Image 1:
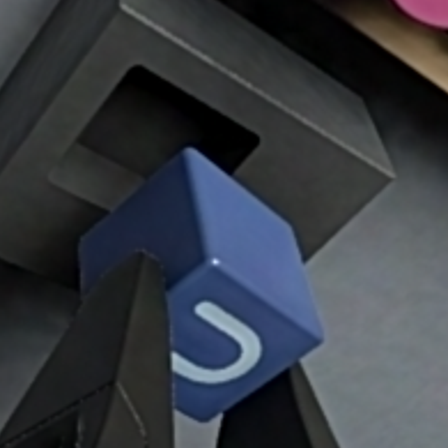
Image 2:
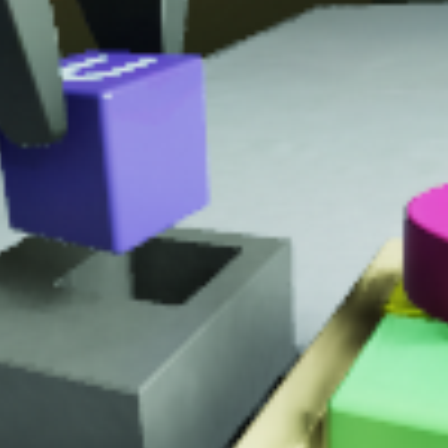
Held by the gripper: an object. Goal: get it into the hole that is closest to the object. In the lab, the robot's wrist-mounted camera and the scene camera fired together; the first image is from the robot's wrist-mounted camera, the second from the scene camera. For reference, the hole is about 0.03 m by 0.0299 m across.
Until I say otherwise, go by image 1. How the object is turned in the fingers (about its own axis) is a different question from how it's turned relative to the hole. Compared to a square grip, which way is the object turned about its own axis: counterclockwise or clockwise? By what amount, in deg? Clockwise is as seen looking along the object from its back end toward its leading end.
1° clockwise

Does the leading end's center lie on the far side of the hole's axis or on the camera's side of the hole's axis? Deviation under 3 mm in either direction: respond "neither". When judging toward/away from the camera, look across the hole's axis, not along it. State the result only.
Far side

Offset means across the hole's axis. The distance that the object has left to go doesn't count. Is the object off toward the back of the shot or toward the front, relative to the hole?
Toward the back
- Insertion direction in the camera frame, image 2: [0.11, 0.91, 0.40]
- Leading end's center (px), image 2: [109, 218]
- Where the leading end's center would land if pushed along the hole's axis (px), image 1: [177, 188]
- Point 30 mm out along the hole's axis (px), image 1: [172, 268]

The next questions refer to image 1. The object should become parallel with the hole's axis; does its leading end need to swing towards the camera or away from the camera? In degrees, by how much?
0°
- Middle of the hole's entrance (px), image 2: [149, 266]
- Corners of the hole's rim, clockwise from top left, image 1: [134, 61], [264, 138], [171, 241], [44, 179]

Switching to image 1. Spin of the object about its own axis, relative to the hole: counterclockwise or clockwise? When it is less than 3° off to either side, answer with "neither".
Clockwise

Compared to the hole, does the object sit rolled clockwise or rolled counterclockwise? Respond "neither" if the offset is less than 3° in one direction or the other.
Clockwise
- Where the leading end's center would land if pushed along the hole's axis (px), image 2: [116, 279]
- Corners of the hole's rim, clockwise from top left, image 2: [50, 285], [123, 233], [245, 248], [181, 307]
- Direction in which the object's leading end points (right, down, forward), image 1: [-0.14, -0.71, 0.69]

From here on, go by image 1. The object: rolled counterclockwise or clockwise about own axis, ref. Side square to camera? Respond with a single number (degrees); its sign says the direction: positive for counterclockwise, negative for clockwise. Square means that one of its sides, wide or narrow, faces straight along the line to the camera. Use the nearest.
35
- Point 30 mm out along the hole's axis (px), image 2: [137, 125]
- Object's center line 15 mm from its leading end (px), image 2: [102, 144]
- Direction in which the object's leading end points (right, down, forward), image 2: [0.11, 0.91, 0.40]
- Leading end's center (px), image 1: [185, 233]
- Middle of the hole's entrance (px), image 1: [154, 159]

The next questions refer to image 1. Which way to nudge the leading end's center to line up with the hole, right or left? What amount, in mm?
3 mm left

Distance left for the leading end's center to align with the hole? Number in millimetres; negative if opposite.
3
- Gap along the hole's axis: 13 mm
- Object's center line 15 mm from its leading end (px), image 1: [196, 290]
